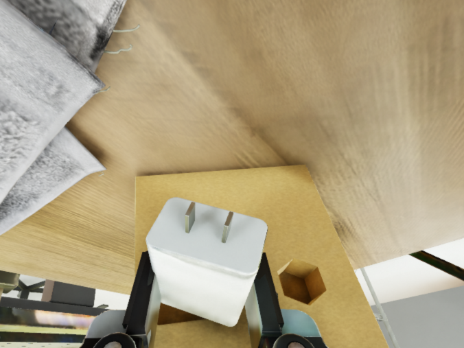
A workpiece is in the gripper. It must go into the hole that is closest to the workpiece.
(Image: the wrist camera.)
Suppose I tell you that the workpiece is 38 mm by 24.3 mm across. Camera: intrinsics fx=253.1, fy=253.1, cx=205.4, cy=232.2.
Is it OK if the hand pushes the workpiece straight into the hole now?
No. Tilt the workpiece's tail end 7° nearer to the camera, pivoting on its leading end. Twist it 27° anticlockwise, as seen from its tail end. Shift the workpiece 5.9 mm to the left. Then guide it straight in.
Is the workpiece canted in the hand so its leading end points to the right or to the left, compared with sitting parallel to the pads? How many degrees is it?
1° right
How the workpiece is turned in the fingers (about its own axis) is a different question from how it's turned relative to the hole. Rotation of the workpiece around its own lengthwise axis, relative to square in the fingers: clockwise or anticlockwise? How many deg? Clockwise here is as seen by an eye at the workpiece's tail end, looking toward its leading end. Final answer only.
18° clockwise
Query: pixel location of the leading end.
(203, 292)
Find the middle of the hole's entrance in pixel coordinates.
(191, 293)
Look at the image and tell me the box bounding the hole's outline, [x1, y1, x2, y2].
[150, 265, 235, 326]
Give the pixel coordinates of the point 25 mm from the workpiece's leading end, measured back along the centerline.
(204, 266)
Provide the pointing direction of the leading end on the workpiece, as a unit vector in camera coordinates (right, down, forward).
[-0.03, 0.61, 0.79]
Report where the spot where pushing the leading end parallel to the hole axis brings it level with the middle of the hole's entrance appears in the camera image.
(203, 294)
